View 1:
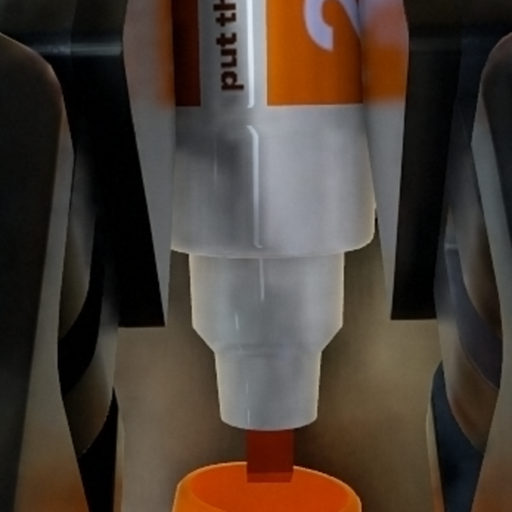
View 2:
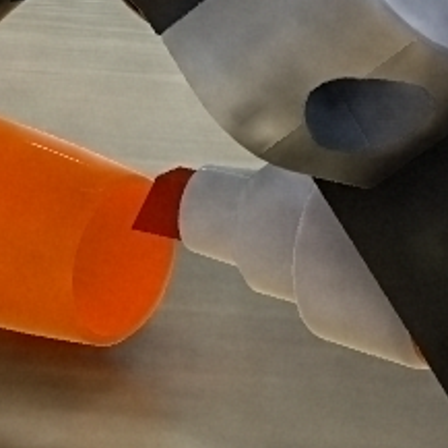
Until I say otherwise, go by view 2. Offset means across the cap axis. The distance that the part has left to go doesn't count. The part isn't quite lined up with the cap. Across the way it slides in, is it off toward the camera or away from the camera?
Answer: toward
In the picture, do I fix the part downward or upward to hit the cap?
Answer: Fix it downward in the picture.
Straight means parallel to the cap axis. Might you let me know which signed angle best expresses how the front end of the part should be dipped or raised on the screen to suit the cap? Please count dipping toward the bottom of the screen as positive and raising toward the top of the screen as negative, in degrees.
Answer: -3°
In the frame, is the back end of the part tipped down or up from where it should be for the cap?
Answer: up
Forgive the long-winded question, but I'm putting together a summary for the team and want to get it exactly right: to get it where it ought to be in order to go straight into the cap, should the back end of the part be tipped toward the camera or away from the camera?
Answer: Toward
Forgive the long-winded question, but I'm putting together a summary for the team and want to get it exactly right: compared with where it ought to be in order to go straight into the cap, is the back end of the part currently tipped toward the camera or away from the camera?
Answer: Away
